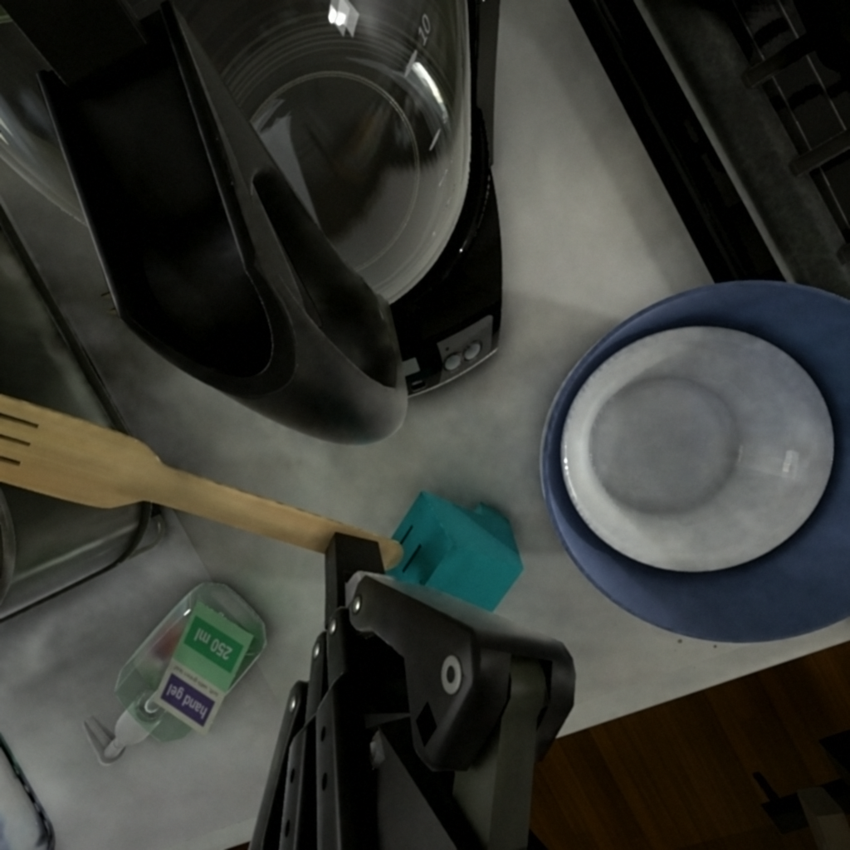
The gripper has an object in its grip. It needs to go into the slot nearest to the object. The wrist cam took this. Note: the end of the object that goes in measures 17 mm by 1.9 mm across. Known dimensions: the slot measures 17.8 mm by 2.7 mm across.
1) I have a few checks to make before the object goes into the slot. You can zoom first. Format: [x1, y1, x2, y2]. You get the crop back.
[270, 440, 470, 640]
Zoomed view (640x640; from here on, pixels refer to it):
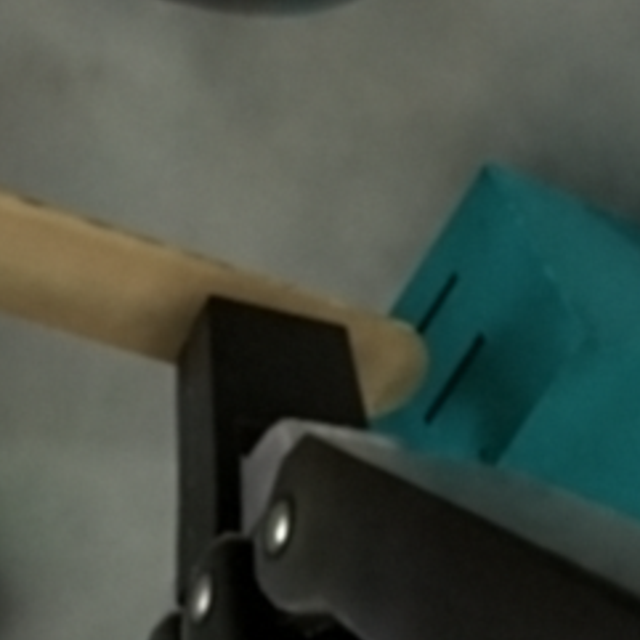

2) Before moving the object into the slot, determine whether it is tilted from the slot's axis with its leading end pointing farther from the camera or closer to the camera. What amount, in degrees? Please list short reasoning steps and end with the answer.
Leading end at [418, 383]
50 mm back along its center line: [119, 291]
If it were straight, that would be at [115, 294]
The difference has a component of 2.3 px closer to the camera
At about 1.97 px/mm, that's 2.3 / 1.97 = 1.2 mm
Its tail end leans asin(1.2 / 50) = 1° that way, so its leading end points farther from the camera
Final answer: farther, 1°

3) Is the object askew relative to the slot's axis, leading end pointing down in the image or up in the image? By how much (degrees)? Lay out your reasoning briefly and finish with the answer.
Leading end at [418, 383]
50 mm back along its center line: [119, 291]
If it were straight, that would be at [115, 294]
The difference has a component of 4.2 px up in the image
At about 7.95 px/mm, that's 4.2 / 7.95 = 0.5 mm
Its tail end leans asin(0.5 / 50) = 1° that way, so its leading end points down in the image
Final answer: down, 1°

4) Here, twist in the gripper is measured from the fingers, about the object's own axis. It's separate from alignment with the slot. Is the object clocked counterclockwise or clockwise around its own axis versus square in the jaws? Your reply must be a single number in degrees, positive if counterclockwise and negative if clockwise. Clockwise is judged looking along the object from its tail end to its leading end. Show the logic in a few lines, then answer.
Across its leading end, its midline runs from [402, 407] to [434, 359]
Square in the fingers, that would run from [401, 404] to [435, 362]
So it's rolled about 9° counterclockwise
Final answer: 9

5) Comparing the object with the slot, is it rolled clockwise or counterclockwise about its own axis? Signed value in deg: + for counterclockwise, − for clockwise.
2

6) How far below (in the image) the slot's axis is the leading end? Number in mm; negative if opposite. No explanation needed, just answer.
2.1

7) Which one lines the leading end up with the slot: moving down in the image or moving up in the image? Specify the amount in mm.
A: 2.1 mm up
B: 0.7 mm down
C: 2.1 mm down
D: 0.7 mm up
A
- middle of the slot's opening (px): [454, 379]
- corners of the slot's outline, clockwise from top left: [480, 329], [485, 341], [427, 428], [423, 416]
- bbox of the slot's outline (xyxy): [423, 329, 485, 428]
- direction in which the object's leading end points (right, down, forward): [0.78, 0.43, 0.45]
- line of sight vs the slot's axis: 58°
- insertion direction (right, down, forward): [0.80, 0.42, 0.44]
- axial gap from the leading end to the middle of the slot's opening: 6.0 mm
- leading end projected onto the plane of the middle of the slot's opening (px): [449, 392]
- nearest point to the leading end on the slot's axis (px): [423, 370]
